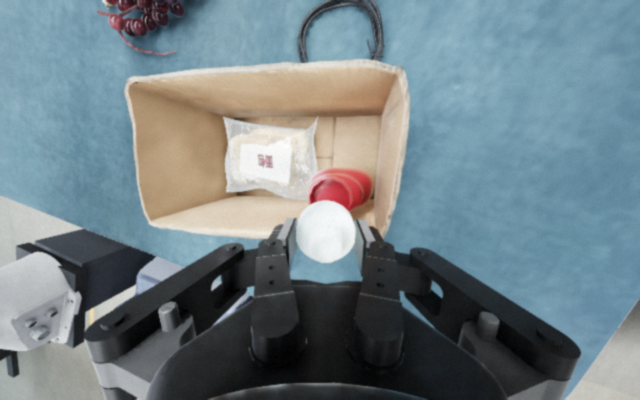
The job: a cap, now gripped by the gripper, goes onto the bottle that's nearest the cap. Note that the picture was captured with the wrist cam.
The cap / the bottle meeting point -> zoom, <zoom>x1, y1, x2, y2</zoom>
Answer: <zoom>280, 140, 410, 270</zoom>
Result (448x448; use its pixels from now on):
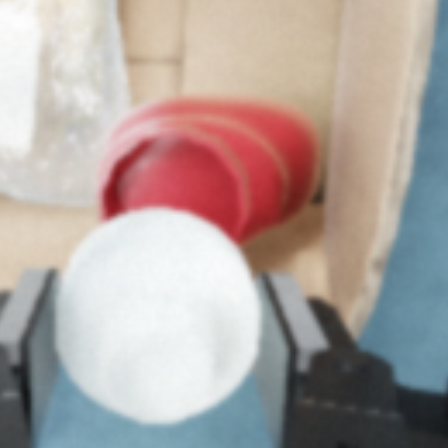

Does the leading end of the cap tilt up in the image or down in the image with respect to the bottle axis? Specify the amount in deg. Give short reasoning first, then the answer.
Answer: Leading end at (157, 300)
30 mm back along its center line: (157, 363)
If it were straight, that would be at (126, 351)
The difference has a component of 11.0 px down in the image
At about 5.31 px/mm, that's 11.0 / 5.31 = 2.1 mm
Its back end leans asin(2.1 / 30) = 4° that way, so its leading end points up in the image
Answer: Up, 4°

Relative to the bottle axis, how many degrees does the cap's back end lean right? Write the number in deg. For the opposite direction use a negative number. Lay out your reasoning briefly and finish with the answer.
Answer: Leading end at (157, 300)
30 mm back along its center line: (157, 363)
If it were straight, that would be at (126, 351)
The difference has a component of 30.9 px right
At about 5.51 px/mm, that's 30.9 / 5.51 = 5.6 mm
Its back end leans asin(5.6 / 30) = 11° that way, so its leading end points left
Answer: 11

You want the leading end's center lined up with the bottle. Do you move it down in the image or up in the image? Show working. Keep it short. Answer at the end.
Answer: Leading end at (157, 300), bottle at (170, 205)
Gap along the axis ≈ 15.9 mm
Pushed straight on, it lands at (169, 280)
Its miss has a component of 74.4 px down in the image
Scale that way ≈ 4.16 px/mm
Offset = 74.4 / 4.16 = 17.9 mm
Answer: Up
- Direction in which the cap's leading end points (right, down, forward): [0.02, -0.25, 0.97]
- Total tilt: 12°
